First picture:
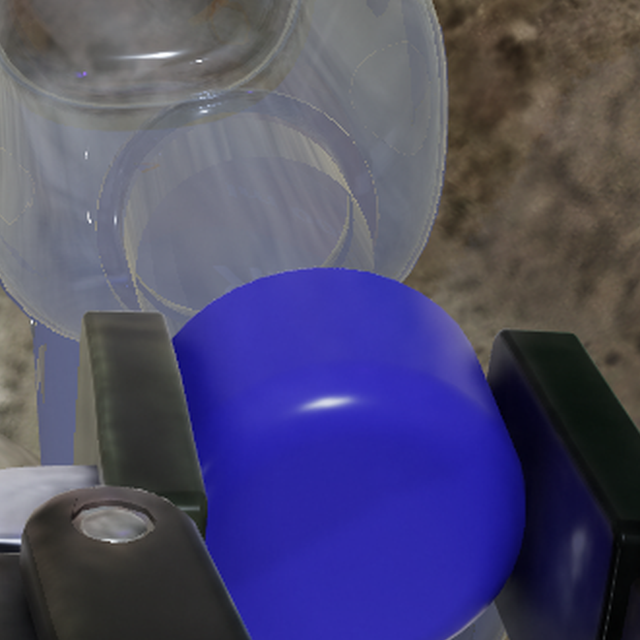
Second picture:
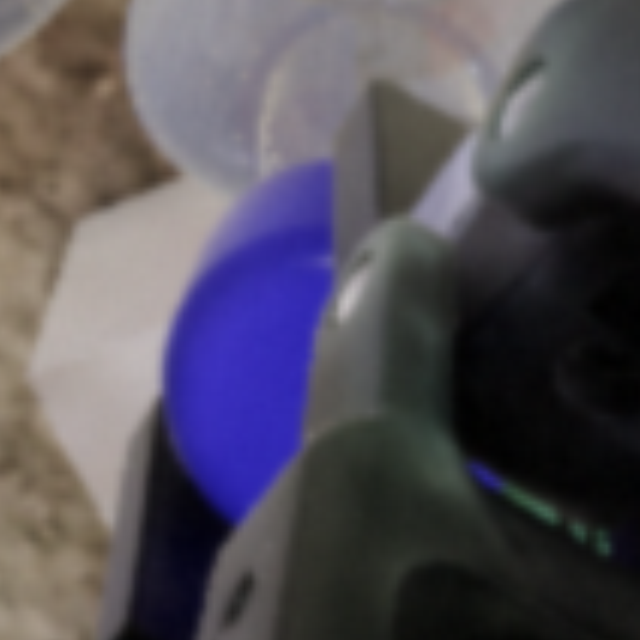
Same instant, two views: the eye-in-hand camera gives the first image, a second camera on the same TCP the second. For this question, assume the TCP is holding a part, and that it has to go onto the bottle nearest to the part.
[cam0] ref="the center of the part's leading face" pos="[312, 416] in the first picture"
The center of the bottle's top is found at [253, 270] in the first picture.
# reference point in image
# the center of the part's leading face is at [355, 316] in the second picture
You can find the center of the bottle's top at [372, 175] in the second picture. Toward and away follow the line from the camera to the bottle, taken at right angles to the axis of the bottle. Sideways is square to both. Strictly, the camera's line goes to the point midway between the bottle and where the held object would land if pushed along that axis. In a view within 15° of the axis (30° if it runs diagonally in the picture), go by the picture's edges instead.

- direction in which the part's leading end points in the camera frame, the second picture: [0.23, -0.24, 0.94]

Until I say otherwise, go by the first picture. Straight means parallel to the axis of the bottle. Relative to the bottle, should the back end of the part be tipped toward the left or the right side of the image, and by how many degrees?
Toward the right side, 3.2 degrees
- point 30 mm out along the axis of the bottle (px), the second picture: [376, 309]
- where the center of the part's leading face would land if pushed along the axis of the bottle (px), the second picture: [354, 177]

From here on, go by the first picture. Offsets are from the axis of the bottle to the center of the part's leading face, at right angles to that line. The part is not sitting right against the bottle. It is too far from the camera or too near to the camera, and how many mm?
Too far from the camera, by 2 mm.

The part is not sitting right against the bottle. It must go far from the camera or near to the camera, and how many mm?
Near to the camera, by 2 mm.

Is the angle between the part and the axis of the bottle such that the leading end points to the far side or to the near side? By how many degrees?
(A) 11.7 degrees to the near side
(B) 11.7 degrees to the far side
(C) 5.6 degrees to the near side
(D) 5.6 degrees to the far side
C

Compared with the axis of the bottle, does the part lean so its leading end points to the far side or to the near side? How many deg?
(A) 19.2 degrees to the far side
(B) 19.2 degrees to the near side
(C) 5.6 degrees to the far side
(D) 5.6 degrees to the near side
D
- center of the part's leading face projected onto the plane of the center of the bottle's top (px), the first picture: [264, 284]
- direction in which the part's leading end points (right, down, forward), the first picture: [0.01, -0.45, 0.89]
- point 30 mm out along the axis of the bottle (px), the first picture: [299, 395]
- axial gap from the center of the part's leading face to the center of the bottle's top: 31 mm
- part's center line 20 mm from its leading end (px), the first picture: [347, 550]

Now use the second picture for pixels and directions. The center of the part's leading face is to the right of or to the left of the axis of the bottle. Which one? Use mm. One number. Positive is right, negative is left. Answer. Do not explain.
-2
